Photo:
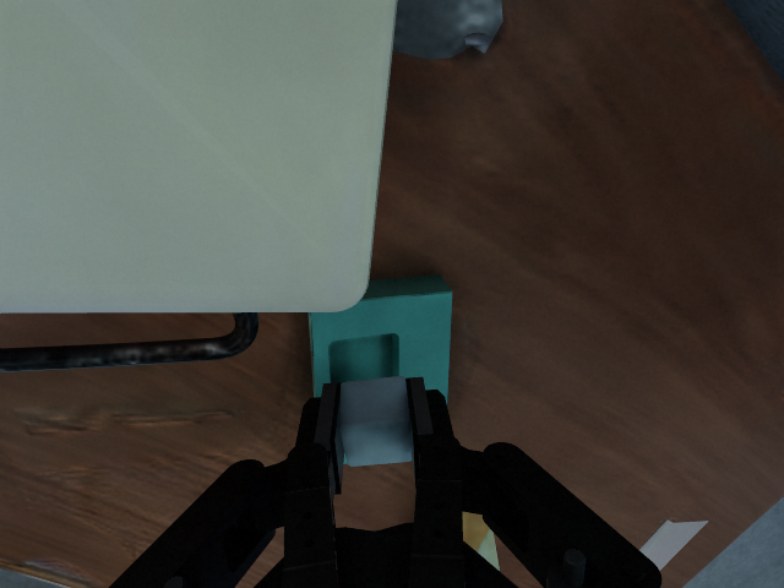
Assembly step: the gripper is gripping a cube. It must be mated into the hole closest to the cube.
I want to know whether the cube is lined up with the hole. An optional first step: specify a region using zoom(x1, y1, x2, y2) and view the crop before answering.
zoom(290, 290, 500, 500)
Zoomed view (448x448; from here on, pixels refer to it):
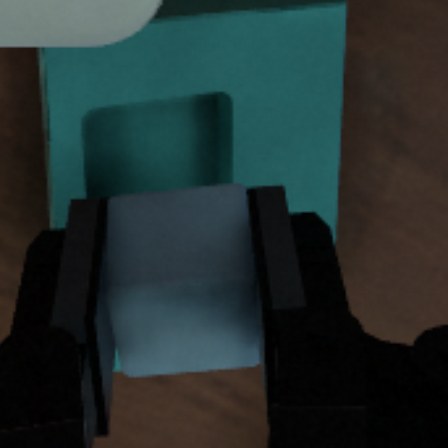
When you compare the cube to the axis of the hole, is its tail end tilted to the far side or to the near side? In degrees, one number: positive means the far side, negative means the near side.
13
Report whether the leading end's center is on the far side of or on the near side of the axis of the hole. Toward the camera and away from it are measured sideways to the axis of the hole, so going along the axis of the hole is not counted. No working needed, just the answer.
Near side
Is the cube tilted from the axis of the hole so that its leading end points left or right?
Right
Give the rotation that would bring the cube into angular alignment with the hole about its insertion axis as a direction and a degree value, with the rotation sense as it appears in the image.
clockwise 5 deg
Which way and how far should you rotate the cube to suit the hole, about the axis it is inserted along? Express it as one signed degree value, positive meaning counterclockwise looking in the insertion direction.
-5°
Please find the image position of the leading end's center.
(180,231)
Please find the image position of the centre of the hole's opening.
(159,167)
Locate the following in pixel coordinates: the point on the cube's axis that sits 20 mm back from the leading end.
(183,325)
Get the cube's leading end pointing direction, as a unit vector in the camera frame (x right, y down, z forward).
[-0.05, -0.64, 0.76]
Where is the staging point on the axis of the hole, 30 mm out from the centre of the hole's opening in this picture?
(186,254)
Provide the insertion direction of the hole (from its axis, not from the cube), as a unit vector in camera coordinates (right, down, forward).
[-0.21, -0.41, 0.89]
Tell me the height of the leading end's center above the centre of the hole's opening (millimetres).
26.9 mm
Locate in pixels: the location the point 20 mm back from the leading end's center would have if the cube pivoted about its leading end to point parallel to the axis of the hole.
(202,300)
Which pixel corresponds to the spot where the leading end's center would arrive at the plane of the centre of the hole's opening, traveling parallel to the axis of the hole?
(156,154)
